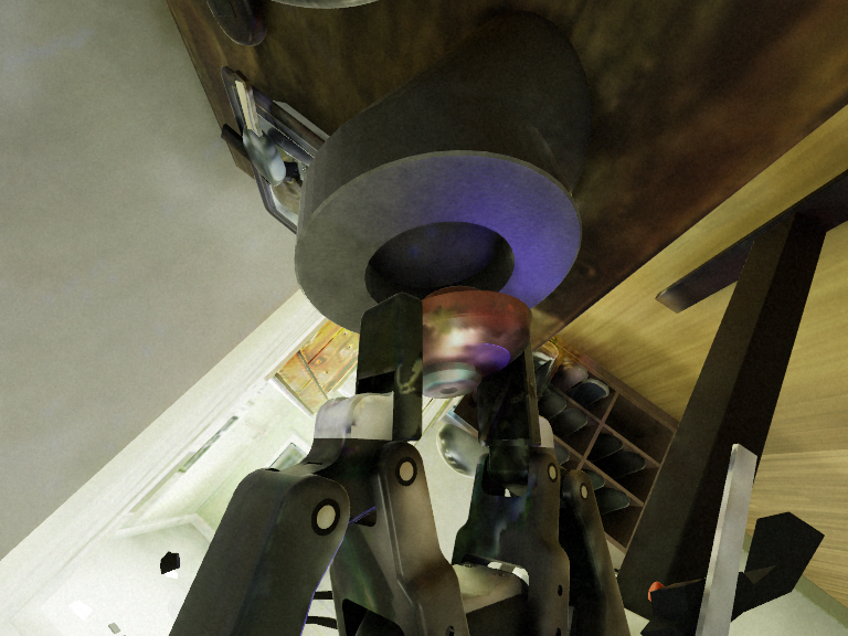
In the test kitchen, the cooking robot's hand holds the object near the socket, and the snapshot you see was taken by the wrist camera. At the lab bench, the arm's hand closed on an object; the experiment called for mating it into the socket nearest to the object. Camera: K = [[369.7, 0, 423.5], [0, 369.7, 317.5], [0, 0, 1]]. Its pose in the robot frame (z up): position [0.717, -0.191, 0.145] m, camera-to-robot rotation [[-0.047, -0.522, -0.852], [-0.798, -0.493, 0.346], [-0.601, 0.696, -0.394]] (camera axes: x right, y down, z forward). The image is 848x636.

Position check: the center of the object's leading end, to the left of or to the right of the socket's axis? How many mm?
Right, 3.0 mm

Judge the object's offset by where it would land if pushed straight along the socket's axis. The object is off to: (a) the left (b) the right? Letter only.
b

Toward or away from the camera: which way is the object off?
Away from the camera

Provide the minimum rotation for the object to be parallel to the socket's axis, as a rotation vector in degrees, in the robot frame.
[1, 0, 0]

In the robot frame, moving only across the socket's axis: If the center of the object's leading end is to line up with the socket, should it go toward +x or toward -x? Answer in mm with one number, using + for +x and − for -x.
2.4

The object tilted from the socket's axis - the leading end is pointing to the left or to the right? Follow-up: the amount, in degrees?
Right, 1°

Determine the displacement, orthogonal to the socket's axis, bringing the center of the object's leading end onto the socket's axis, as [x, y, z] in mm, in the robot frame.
[2.4, 2.4, 2.2]

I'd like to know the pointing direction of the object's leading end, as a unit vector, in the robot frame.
[0.01, 0.67, -0.74]
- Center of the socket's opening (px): (440, 277)
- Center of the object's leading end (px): (453, 304)
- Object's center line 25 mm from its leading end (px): (464, 372)
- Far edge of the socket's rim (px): (447, 315)
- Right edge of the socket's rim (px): (514, 263)
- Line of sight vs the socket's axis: 53°
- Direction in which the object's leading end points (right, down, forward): [-0.09, -0.85, 0.52]
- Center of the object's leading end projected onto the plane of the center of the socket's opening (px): (449, 280)
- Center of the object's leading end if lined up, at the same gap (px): (444, 301)
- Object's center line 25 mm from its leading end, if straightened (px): (465, 372)
